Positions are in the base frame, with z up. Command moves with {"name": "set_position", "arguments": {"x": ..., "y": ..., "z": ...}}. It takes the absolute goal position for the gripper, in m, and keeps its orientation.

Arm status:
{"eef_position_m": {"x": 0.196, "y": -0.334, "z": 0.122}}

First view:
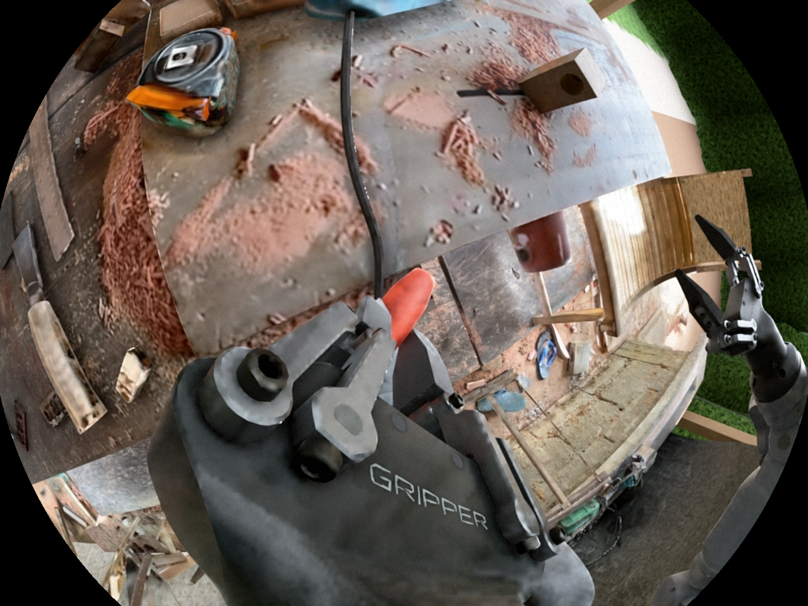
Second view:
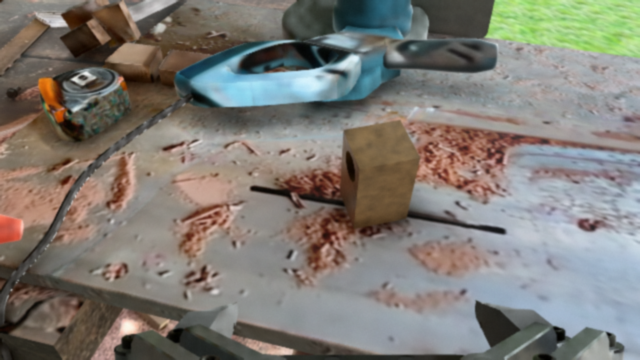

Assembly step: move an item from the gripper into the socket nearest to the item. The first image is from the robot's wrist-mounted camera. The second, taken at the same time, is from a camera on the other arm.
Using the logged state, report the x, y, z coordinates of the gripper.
{"x": 0.196, "y": -0.334, "z": 0.122}
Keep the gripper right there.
{"name": "set_position", "arguments": {"x": 0.196, "y": -0.334, "z": 0.122}}
